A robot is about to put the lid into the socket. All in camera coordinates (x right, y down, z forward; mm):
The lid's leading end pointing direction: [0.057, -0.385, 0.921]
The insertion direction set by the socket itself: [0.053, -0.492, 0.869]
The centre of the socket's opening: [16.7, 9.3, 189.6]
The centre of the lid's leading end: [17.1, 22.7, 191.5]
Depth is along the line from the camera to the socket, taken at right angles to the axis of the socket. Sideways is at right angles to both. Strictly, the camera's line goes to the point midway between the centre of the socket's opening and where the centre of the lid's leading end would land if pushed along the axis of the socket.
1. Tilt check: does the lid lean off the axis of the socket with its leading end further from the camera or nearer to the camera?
further
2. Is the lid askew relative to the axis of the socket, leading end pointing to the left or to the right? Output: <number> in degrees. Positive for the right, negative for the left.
-0.3
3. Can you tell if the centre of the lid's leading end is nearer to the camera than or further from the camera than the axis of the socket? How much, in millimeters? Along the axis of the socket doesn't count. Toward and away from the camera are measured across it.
12.7 mm further
